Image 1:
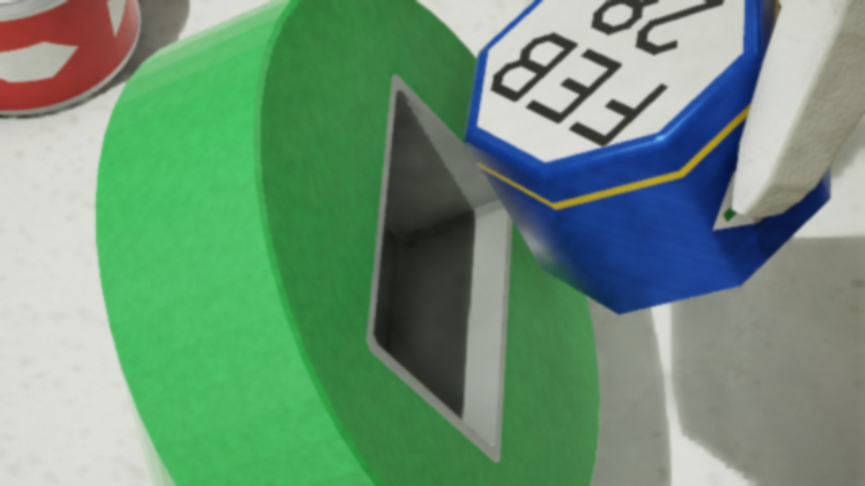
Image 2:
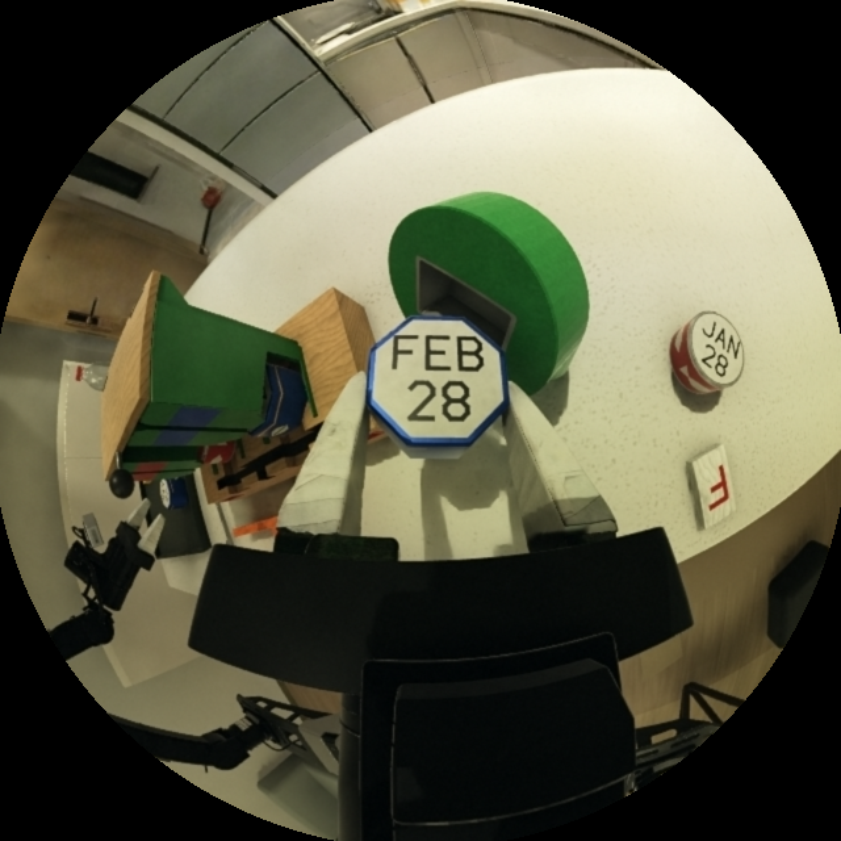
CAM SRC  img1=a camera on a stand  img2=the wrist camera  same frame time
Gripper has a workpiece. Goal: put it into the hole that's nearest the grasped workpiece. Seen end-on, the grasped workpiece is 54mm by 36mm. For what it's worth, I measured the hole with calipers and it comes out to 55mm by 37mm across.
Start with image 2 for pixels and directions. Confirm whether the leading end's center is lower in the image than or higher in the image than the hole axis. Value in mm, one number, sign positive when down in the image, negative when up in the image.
20.5
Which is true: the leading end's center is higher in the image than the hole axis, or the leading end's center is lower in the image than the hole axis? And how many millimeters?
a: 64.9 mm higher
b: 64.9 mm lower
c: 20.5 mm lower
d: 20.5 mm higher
c
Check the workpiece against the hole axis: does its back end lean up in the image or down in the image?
Down
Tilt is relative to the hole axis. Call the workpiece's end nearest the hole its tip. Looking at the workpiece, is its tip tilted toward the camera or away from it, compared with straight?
toward
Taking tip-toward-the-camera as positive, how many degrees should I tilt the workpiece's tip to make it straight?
-6 degrees
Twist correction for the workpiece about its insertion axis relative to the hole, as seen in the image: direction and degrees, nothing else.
counterclockwise 7°
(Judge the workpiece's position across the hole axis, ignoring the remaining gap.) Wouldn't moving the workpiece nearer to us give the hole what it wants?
No
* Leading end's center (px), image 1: (510, 163)
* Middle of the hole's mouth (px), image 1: (445, 265)
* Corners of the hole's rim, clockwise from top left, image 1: (397, 86), (508, 201), (495, 449), (372, 339)
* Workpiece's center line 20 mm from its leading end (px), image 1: (613, 135)
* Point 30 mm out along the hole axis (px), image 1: (594, 213)
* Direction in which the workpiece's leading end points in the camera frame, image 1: [-0.89, 0.23, 0.38]
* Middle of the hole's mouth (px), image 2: (458, 313)
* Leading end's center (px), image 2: (477, 352)
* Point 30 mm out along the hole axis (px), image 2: (413, 344)
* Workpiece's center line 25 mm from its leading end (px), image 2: (439, 387)
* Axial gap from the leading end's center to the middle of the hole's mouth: 10.3 mm
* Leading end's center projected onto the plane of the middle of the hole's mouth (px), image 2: (490, 341)
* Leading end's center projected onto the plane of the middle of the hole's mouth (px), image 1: (461, 180)
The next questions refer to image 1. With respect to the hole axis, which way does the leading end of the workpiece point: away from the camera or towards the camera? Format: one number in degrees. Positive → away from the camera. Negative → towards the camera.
-5
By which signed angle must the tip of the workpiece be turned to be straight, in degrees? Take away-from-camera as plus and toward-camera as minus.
+5°
